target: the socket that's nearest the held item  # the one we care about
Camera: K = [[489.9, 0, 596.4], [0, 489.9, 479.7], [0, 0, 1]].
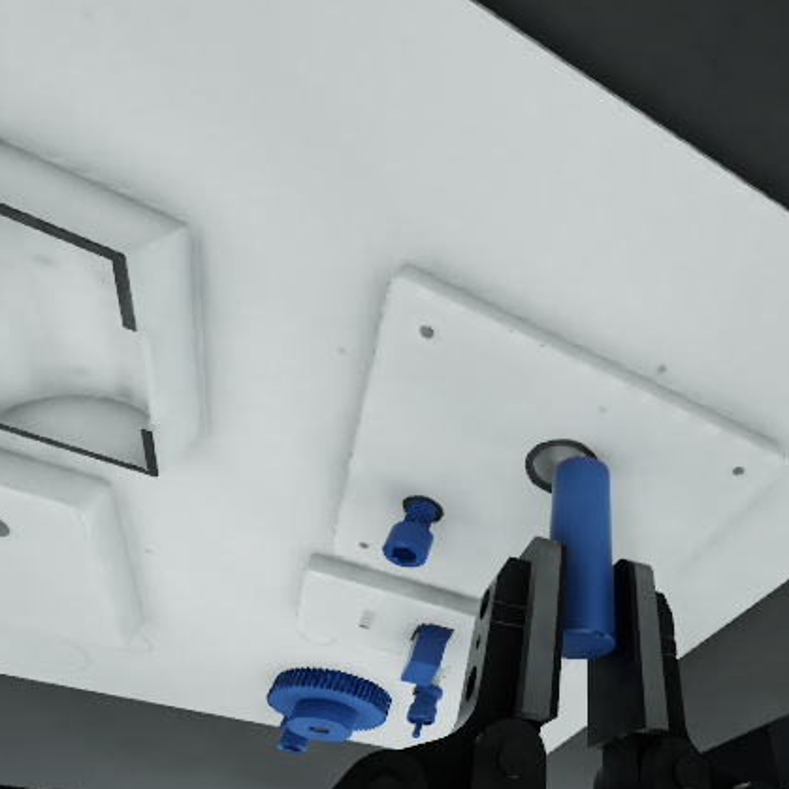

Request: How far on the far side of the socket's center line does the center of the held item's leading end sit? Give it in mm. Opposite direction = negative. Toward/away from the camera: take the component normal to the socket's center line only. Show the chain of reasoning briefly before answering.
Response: Leading end at (581, 474), socket at (562, 468)
Gap along the axis ≈ 3.8 mm
Pushed straight in, it lands at (582, 465)
Its miss has a component of 5.2 px towards the camera
Scale that way ≈ 2.57 px/mm
Offset = 5.2 / 2.57 = 2.0 mm
Answer: -2.0
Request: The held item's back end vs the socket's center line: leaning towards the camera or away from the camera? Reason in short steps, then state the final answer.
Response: If it were straight, the held item would be seen about 43° from end-on
It's seen about 48° from end-on
Its back end leans 48 - 43 = 5° away from the camera, so its leading end points towards the camera
Answer: away
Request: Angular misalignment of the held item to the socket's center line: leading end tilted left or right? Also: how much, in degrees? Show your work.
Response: Leading end at (581, 474)
30 mm back along its center line: (580, 567)
If it were straight, that would be at (574, 560)
The difference has a component of 6.0 px right
At about 4.17 px/mm, that's 6.0 / 4.17 = 1.4 mm
Its back end leans asin(1.4 / 30) = 3° that way, so its leading end points left
Answer: 3 deg left
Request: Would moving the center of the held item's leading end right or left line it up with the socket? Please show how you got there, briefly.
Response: Leading end at (581, 474), socket at (562, 468)
Gap along the axis ≈ 3.8 mm
Pushed straight in, it lands at (582, 465)
Its miss has a component of 19.7 px right
Scale that way ≈ 3.47 px/mm
Offset = 19.7 / 3.47 = 5.7 mm
Answer: left
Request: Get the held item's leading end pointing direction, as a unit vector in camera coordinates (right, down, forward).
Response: [0.00, -0.76, 0.65]
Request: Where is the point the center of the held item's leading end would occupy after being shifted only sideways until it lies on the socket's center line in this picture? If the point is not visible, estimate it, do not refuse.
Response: (561, 477)
